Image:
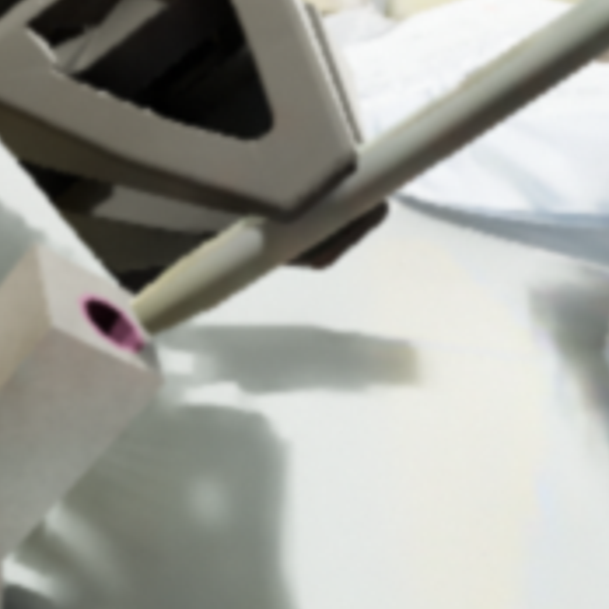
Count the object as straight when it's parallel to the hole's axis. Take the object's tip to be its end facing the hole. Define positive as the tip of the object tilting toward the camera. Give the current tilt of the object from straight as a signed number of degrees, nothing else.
11
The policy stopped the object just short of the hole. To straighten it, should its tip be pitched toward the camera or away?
Its tip should be pitched away from the camera.
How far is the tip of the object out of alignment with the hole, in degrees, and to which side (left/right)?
17 degrees, left
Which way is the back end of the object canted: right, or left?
It's canted right.
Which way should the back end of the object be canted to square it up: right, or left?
It should be canted left.
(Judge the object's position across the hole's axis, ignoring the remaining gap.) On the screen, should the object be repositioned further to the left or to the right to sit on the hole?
It should be repositioned further to the left.
